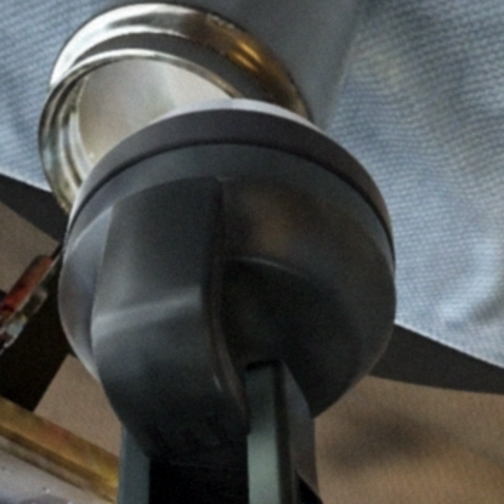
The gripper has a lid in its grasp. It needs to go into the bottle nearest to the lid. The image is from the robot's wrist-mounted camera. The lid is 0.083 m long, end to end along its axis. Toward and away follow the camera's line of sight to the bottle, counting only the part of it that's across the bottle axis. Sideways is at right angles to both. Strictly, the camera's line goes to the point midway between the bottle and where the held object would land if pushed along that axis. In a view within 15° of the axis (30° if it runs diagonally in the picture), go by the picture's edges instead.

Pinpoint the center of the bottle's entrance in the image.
(160, 181)

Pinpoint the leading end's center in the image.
(234, 217)

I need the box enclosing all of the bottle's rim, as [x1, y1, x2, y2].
[42, 60, 280, 275]

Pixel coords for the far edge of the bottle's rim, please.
(125, 259)

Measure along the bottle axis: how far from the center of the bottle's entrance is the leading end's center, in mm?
10 mm

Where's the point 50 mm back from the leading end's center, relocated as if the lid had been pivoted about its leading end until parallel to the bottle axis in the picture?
(178, 351)

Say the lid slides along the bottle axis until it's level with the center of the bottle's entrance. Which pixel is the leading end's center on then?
(243, 198)

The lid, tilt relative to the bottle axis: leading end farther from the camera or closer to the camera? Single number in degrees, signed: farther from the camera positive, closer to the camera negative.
7.0

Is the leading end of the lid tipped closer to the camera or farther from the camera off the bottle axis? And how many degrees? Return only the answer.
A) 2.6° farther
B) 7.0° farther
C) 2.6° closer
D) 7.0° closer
B

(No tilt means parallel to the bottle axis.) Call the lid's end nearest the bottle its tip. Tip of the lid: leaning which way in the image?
Left

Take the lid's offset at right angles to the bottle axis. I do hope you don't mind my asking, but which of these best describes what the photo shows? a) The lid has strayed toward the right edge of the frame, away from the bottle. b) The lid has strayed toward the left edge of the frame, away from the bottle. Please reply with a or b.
a

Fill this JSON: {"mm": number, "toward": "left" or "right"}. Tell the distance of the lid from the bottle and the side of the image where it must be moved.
{"mm": 23, "toward": "left"}

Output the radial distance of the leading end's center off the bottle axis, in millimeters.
24 mm
